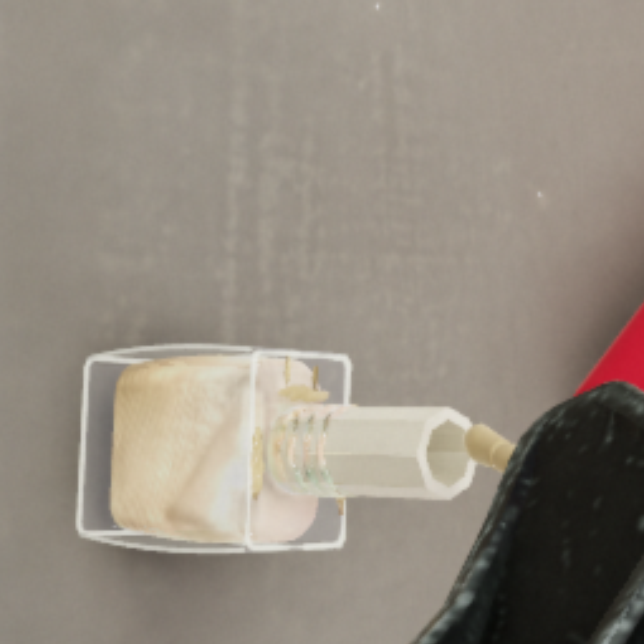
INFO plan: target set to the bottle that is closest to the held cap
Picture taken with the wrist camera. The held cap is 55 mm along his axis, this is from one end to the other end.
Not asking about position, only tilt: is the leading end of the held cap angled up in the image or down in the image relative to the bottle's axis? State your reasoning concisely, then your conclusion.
Leading end at (469, 437)
10 mm back along its center line: (504, 456)
If it were straight, that would be at (532, 438)
The difference has a component of 18.7 px down in the image
At about 8.63 px/mm, that's 18.7 / 8.63 = 2.2 mm
Its tail end leans asin(2.2 / 10) = 13° that way, so its leading end points up in the image
=> up

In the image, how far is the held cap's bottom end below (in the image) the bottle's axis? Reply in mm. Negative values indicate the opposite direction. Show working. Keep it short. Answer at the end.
Leading end at (469, 437), bottle at (448, 453)
Gap along the axis ≈ 3.2 mm
Pushed straight in, it lands at (449, 437)
Its miss has a component of 16.1 px up in the image
Scale that way ≈ 8.21 px/mm
Offset = 16.1 / 8.21 = 2.0 mm
=> -2.0

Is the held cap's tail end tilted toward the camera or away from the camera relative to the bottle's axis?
toward

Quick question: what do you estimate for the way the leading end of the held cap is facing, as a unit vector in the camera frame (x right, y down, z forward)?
[-0.41, -0.12, 0.91]

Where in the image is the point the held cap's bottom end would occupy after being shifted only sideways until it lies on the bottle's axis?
(468, 454)

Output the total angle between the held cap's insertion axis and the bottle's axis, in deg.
27
